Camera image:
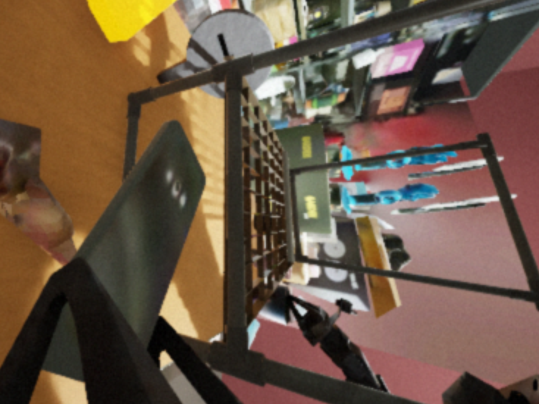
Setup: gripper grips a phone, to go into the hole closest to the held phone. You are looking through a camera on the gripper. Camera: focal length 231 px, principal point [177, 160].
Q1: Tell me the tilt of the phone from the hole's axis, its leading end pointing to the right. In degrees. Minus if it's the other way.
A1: +2
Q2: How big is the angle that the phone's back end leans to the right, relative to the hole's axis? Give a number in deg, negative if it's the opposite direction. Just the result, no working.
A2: -2
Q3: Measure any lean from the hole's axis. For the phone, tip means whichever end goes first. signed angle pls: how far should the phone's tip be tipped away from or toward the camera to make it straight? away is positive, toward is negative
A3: -2°
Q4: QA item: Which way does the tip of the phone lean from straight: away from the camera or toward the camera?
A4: The tip leans 2° away from the camera.
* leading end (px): [189, 150]
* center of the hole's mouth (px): [227, 61]
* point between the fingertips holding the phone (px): [117, 299]
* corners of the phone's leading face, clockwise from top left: [169, 121], [179, 119], [206, 175], [197, 175]
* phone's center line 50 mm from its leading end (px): [166, 197]
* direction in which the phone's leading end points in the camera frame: [0.35, -0.68, 0.65]
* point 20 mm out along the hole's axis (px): [224, 68]
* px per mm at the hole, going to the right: 0.8
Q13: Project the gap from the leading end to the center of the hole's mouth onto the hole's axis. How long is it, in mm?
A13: Unclear at this size: probably 168 to 203 mm. A closer look would settle it.
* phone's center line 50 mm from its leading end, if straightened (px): [168, 199]
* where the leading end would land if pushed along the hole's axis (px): [228, 58]
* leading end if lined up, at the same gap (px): [188, 153]
